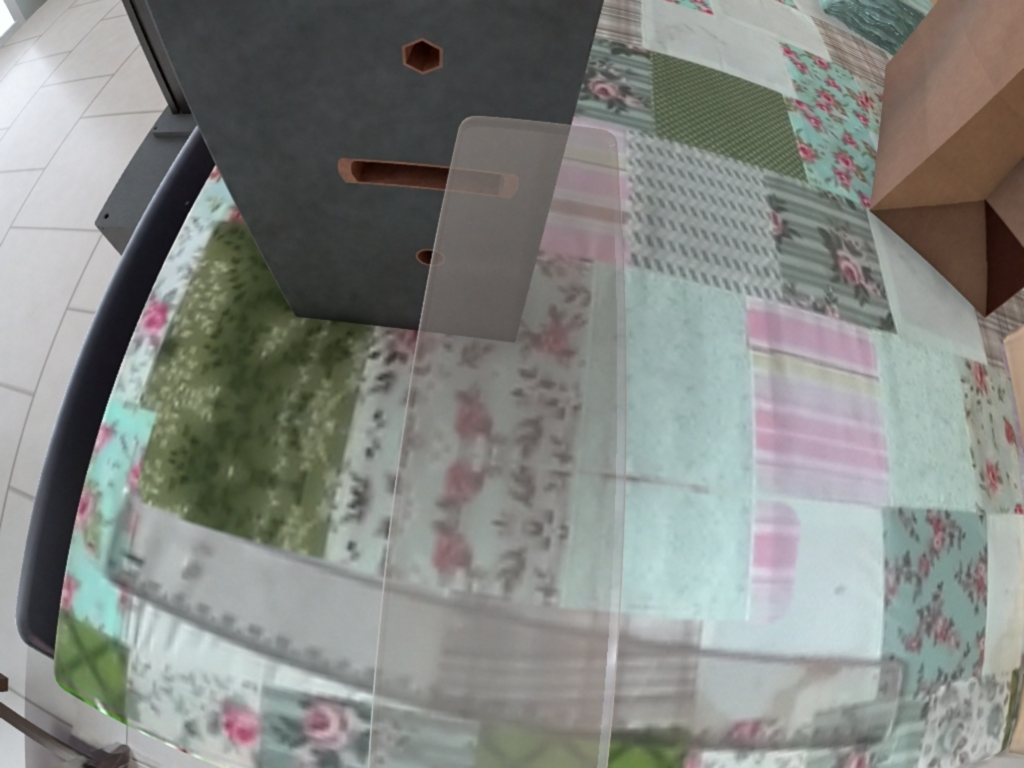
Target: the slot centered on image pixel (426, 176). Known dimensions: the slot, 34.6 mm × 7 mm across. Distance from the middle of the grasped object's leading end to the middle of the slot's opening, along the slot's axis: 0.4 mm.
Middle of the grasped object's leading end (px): (539, 124)
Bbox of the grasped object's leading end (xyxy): [464, 113, 614, 137]
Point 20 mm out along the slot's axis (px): (408, 249)
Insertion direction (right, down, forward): [0.09, -0.93, 0.35]
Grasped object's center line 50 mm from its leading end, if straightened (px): (515, 364)
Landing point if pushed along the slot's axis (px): (539, 122)
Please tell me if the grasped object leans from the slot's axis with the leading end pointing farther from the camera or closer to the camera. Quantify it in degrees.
Closer, 1 degree
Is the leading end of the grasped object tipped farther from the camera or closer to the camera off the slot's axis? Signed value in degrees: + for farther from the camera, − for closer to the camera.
-1
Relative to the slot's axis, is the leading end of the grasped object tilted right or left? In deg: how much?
Left, 1 degree
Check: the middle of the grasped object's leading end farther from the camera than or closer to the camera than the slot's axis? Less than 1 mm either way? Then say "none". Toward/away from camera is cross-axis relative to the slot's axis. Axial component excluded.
Closer
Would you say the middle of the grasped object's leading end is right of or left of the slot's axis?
Right
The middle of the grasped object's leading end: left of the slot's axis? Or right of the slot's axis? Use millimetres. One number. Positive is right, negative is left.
21
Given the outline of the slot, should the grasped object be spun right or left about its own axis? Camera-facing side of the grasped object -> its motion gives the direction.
Right
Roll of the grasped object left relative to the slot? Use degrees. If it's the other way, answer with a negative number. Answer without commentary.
3
